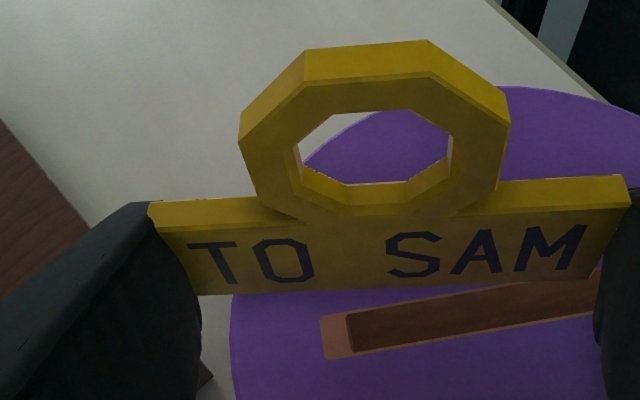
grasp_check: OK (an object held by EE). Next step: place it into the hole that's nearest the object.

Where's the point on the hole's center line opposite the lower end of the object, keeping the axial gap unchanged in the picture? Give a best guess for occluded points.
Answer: x=539, y=245
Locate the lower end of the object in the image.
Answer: x=382, y=275
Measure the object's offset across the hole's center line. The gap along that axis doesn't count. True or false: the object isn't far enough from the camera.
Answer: True
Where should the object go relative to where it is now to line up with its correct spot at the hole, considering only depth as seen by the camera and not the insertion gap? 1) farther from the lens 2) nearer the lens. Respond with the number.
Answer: 1
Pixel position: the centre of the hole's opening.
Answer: x=514, y=304
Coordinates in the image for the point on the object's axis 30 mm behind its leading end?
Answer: x=370, y=120
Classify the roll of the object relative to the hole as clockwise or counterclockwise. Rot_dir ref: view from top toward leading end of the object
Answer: clockwise
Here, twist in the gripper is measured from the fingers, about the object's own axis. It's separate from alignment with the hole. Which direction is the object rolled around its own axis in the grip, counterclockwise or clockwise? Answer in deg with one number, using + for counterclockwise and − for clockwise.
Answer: 0.5
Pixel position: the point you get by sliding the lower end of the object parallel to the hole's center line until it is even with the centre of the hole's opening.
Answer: x=385, y=328
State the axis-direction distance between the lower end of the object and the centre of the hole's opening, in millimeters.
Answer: 19.9 mm
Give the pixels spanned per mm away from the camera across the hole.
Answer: 6.0
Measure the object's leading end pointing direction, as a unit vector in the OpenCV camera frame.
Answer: [0.12, 0.55, 0.83]
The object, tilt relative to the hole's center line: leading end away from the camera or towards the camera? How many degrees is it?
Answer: towards, 1.8 degrees
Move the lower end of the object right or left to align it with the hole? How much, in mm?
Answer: right, 18.3 mm
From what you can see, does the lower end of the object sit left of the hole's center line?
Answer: yes
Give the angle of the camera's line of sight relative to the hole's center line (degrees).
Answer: 23.9 degrees
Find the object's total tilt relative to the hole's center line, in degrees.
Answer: 2.0 degrees
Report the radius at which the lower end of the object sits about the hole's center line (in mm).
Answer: 20.2 mm
